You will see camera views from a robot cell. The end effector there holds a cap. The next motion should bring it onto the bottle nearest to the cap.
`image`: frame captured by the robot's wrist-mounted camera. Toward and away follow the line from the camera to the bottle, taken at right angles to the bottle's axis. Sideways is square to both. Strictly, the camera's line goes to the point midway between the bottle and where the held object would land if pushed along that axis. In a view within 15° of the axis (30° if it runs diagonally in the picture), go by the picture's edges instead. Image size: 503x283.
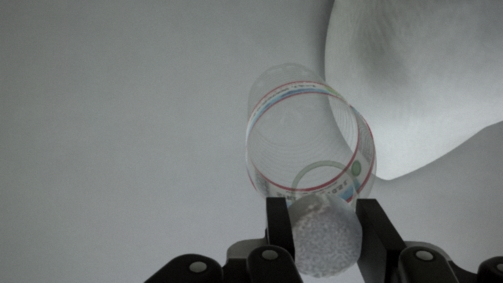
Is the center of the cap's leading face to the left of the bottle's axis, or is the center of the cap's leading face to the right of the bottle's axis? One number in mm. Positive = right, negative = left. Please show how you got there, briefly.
Leading end at [318, 228], bottle at [329, 204]
Gap along the axis ≈ 10.3 mm
Pushed straight on, it lands at [314, 216]
Its miss has a component of 17.9 px left
Scale that way ≈ 2.65 px/mm
Offset = 17.9 / 2.65 = 6.8 mm
=> -6.8
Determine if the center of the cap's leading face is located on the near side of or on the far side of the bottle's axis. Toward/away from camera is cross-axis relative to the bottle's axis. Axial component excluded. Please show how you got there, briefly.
Leading end at [318, 228], bottle at [329, 204]
Gap along the axis ≈ 10.3 mm
Pushed straight on, it lands at [314, 216]
Its miss has a component of 6.1 px to the far side
Scale that way ≈ 2.4 px/mm
Offset = 6.1 / 2.4 = 2.5 mm
=> Far side
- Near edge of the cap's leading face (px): [306, 194]
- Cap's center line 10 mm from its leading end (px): [323, 242]
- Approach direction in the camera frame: [-0.01, -0.28, 0.96]
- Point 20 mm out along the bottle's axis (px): [339, 229]
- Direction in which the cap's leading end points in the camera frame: [-0.01, -0.27, 0.96]
